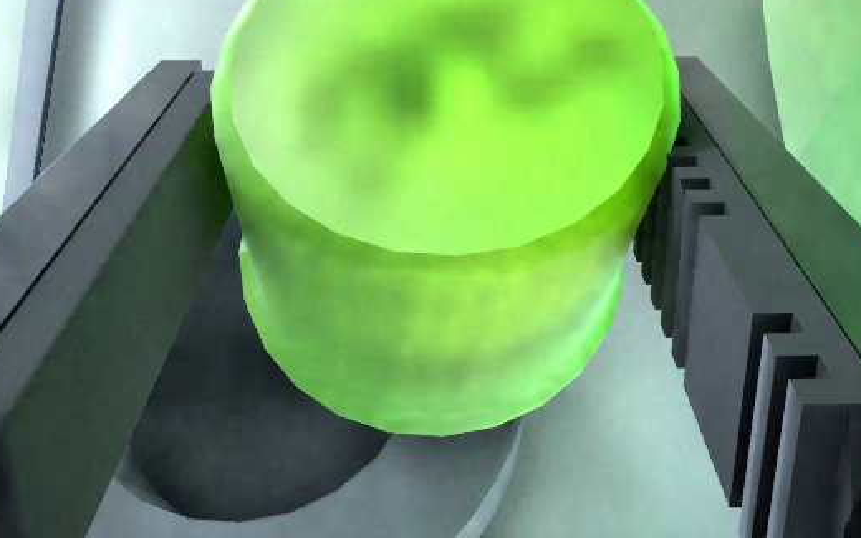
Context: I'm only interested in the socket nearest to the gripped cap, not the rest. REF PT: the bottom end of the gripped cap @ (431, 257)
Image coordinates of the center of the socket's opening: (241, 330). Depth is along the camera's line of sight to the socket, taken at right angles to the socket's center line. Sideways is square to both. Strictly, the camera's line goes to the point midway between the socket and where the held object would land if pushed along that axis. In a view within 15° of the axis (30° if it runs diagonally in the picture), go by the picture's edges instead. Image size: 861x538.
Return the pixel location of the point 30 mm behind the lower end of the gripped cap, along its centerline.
(423, 72)
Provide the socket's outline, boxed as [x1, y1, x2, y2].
[58, 163, 426, 522]
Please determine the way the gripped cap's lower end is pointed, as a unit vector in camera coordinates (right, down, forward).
[0.00, 0.50, 0.87]
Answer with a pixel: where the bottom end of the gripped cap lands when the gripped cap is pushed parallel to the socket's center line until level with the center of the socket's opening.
(434, 275)
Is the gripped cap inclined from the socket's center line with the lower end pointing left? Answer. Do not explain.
yes
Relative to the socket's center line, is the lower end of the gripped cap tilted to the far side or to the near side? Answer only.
near side
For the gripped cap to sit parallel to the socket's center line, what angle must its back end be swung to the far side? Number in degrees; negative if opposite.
-6
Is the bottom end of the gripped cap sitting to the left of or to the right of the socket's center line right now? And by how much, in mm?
right, 20.2 mm
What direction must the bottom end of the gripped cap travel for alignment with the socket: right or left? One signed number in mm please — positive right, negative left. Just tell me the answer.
-20.2
